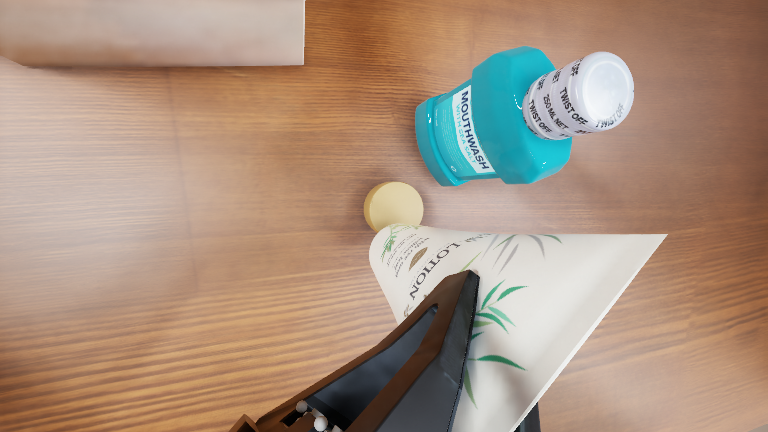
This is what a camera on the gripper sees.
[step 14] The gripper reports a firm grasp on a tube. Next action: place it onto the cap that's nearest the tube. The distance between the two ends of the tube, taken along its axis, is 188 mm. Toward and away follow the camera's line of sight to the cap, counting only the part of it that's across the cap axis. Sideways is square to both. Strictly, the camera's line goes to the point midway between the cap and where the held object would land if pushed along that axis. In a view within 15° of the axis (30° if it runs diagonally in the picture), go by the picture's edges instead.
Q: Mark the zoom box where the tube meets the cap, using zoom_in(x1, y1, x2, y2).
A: zoom_in(290, 130, 580, 420)
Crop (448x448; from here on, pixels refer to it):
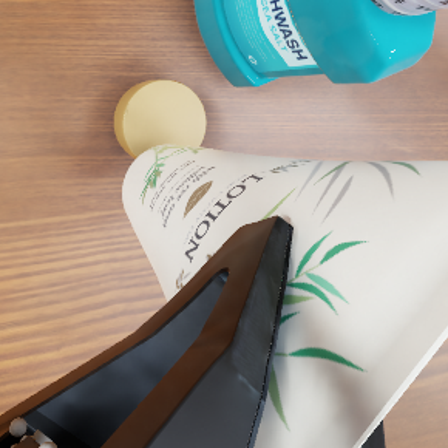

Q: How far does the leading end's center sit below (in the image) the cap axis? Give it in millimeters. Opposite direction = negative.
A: 31.9

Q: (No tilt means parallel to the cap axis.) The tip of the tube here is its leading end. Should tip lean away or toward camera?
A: toward

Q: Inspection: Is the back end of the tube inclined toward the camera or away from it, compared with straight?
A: The back end is inclined 6.3° toward the camera.

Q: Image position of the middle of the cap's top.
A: (165, 123)

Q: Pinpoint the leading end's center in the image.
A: (169, 191)

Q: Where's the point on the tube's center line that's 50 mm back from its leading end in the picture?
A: (194, 208)

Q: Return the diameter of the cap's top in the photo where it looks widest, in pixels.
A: 89 px

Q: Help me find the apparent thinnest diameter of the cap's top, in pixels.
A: 84 px

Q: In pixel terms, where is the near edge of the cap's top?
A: (125, 107)

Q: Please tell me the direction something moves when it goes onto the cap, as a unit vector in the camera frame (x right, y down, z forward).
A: [-0.26, -0.07, 0.96]

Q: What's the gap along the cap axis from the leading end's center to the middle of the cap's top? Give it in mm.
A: Hard to tell from this far: about 10 to 38 mm. A closer look would settle it.

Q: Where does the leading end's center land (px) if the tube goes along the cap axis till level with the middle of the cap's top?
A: (160, 186)

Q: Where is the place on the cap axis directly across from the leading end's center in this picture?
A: (174, 125)
